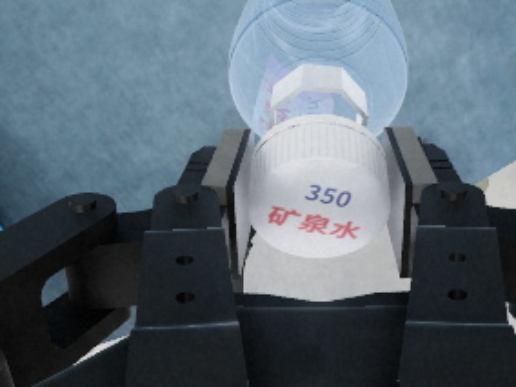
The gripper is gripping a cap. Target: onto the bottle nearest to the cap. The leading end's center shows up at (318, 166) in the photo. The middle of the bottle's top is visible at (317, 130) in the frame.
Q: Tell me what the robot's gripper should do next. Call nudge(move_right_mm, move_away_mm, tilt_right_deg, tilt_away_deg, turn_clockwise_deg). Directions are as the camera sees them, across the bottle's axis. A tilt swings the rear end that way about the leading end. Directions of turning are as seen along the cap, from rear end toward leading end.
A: nudge(-0.5, -2.3, -1, -7, 0)

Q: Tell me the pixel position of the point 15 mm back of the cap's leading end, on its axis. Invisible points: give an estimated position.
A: (319, 209)

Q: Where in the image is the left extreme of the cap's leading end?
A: (251, 165)

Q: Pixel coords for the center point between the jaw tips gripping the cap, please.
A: (318, 173)

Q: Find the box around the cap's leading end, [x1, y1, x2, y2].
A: [251, 113, 385, 212]

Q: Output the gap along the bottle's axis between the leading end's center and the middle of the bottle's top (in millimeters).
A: 14 mm

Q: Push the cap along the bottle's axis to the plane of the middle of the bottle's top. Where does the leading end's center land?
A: (319, 137)
